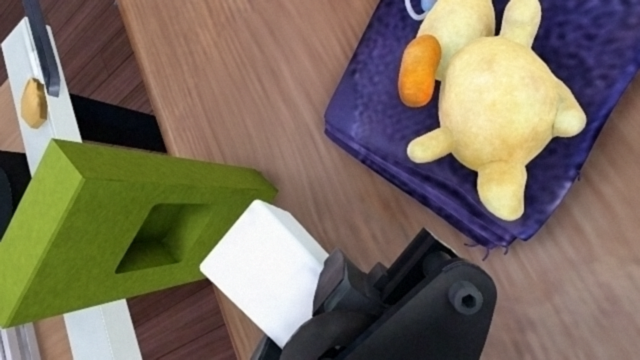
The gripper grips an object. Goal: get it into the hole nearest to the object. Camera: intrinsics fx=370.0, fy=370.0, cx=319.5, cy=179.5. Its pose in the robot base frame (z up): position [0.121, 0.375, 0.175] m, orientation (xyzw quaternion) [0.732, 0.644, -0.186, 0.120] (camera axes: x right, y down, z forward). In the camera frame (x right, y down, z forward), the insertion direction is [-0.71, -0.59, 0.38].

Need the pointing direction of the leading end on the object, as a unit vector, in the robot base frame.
[-0.71, -0.71, 0.02]

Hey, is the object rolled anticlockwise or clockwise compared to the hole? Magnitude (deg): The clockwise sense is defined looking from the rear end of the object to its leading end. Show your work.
Across its leading end, its midline runs from (219, 267) to (273, 204)
Matched to the hole, that would run from (225, 267) to (268, 203)
So it's rolled about 13° clockwise
=> 13° clockwise

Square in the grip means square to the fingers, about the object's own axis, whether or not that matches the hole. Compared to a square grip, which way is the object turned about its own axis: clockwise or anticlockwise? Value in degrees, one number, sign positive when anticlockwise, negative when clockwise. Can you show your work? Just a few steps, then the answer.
Across its leading end, its midline runs from (219, 267) to (273, 204)
Square in the fingers, that would run from (222, 267) to (271, 203)
So it's rolled about 7° clockwise
=> -7

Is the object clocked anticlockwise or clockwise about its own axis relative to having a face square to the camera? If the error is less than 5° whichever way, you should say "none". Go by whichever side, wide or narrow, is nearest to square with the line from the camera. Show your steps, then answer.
Across its leading end, its midline runs from (219, 267) to (273, 204)
Square to the camera, that would run from (215, 266) to (276, 207)
So it's rolled about 15° anticlockwise
=> anticlockwise

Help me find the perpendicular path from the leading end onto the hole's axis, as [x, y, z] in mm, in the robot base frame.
[14.1, -13.9, 10.5]

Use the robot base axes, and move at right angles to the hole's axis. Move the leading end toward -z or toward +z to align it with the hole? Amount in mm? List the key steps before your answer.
Move to the right ≈ -22.3 mm, along [-0.60, 0.59, -0.54]
Move away from the viewer ≈ 1.8 mm, along [0.38, -0.38, -0.84]
z: -22.3 × -0.54 + 1.8 × -0.84 = 10.5 mm
=> 10.5 mm +z

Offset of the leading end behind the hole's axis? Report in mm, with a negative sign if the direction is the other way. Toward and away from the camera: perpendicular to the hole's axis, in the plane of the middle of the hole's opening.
-1.8

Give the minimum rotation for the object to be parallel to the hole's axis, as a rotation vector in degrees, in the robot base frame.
[1, -1, 0]

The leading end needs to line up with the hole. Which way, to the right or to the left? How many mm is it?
22.3 mm left

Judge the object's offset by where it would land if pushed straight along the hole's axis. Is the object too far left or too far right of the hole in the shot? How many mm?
Right, 22.3 mm
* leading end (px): (246, 236)
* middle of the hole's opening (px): (169, 236)
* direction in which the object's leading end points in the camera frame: [-0.71, -0.60, 0.36]
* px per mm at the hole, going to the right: 2.6
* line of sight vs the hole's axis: 58°
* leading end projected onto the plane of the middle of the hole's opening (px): (210, 199)
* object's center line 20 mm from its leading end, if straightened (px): (279, 269)
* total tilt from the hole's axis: 1°
